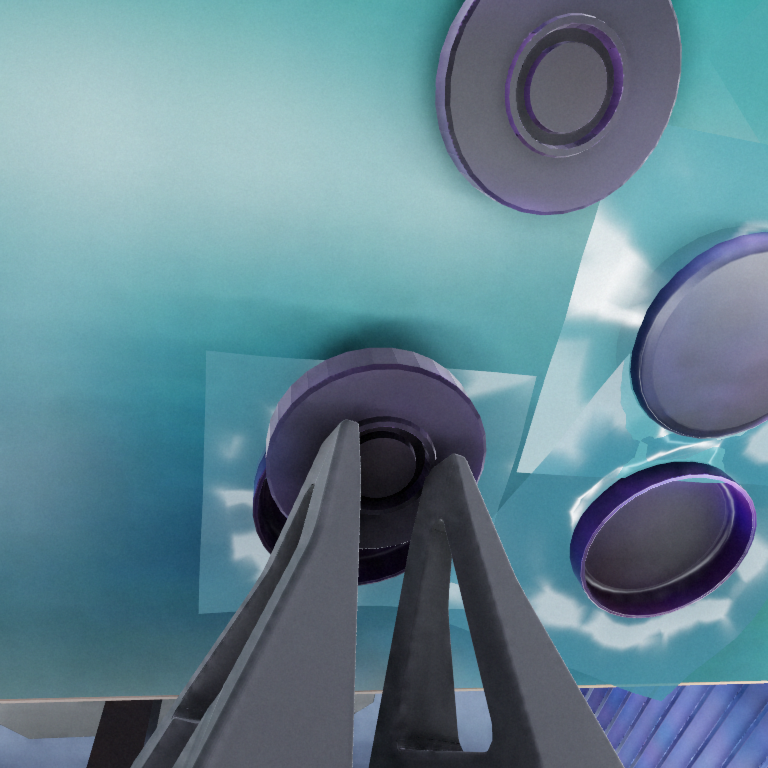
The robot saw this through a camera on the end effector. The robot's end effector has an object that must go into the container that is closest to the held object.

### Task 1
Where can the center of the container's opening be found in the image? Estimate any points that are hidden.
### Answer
(359, 508)

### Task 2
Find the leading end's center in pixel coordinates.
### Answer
(372, 439)

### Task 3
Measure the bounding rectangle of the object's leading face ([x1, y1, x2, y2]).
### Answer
[268, 345, 471, 520]

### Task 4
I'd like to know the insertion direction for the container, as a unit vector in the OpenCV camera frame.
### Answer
[-0.15, -0.44, 0.88]

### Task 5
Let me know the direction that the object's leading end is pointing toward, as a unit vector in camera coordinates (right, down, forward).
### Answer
[-0.16, -0.46, 0.88]

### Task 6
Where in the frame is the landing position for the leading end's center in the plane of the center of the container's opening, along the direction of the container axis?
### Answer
(369, 427)

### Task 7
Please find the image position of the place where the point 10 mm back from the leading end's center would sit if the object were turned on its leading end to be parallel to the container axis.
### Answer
(378, 461)

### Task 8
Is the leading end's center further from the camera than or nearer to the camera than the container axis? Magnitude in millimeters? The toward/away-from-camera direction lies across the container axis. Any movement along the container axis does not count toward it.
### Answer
Nearer, 27 mm
